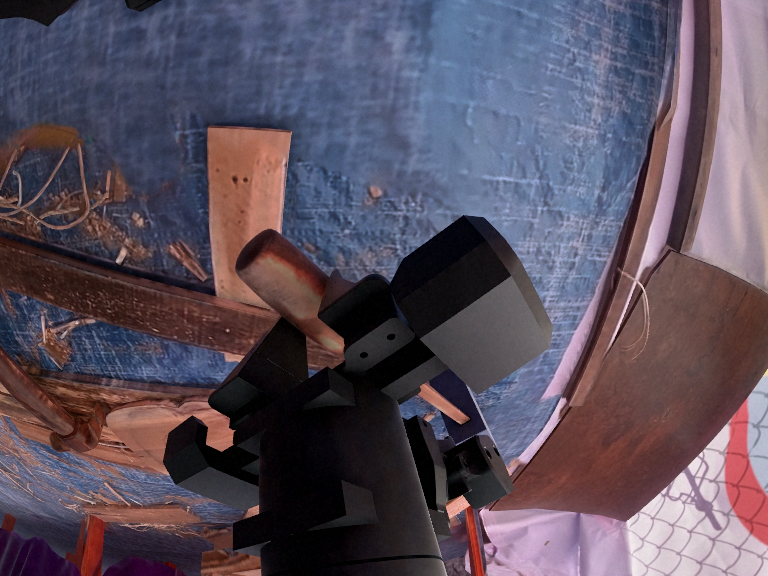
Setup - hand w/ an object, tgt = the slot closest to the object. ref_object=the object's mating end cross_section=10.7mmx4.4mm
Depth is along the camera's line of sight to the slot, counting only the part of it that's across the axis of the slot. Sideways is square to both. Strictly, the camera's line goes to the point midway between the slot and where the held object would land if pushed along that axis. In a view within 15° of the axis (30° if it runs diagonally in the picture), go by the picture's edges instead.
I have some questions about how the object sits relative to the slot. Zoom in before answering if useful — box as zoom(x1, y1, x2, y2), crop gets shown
zoom(420, 360, 520, 460)
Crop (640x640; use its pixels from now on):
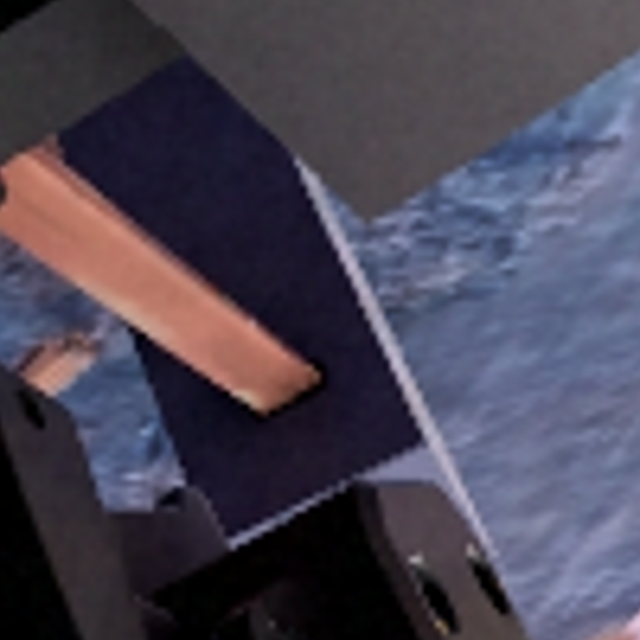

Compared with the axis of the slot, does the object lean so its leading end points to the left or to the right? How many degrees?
right, 9 deg

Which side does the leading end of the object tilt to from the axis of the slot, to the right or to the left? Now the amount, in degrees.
right, 9 deg

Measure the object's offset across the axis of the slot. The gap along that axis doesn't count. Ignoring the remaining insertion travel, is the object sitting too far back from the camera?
No.

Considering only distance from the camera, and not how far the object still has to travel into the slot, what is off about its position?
It is too close to the camera

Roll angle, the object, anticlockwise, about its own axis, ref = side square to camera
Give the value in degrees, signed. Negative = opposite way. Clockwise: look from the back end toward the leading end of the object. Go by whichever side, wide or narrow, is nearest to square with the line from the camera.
-24

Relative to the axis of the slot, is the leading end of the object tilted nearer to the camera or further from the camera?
further

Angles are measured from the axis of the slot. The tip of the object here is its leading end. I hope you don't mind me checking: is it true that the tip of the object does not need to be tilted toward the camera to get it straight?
No
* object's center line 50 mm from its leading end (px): (141,276)
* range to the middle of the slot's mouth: 35.7 cm
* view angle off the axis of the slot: 32 deg
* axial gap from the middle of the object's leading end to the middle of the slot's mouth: 1.9 mm
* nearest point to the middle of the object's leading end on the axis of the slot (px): (284,384)
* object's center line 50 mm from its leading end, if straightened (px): (184,231)
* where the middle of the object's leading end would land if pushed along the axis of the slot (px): (296,400)
